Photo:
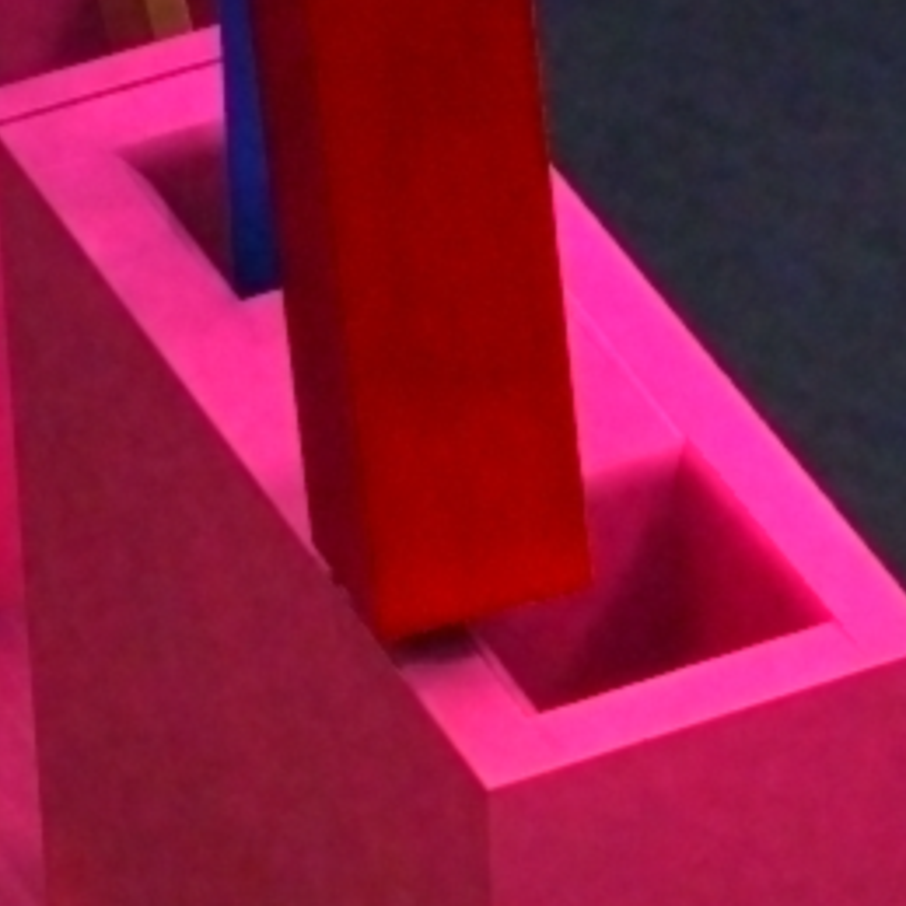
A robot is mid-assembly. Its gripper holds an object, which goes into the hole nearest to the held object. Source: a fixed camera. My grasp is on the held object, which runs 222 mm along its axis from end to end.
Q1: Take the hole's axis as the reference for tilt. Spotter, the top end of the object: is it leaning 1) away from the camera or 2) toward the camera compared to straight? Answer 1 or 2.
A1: 1
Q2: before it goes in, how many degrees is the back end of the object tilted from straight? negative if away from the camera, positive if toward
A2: -9°
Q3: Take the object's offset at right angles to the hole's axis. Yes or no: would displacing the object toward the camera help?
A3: No
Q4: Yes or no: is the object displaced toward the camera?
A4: Yes
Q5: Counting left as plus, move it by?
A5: -10 mm
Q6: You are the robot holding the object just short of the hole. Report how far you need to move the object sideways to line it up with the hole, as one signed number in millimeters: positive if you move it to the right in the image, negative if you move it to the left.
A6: +10 mm
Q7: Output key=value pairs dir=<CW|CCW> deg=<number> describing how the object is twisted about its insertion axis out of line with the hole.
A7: dir=CW deg=5
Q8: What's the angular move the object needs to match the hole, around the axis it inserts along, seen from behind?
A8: 5 degrees counterclockwise
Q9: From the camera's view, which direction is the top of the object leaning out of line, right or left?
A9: Left
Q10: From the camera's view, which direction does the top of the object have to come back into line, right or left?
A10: Right
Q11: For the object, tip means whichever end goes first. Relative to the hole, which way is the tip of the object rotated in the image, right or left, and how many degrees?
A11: Right, 4 degrees
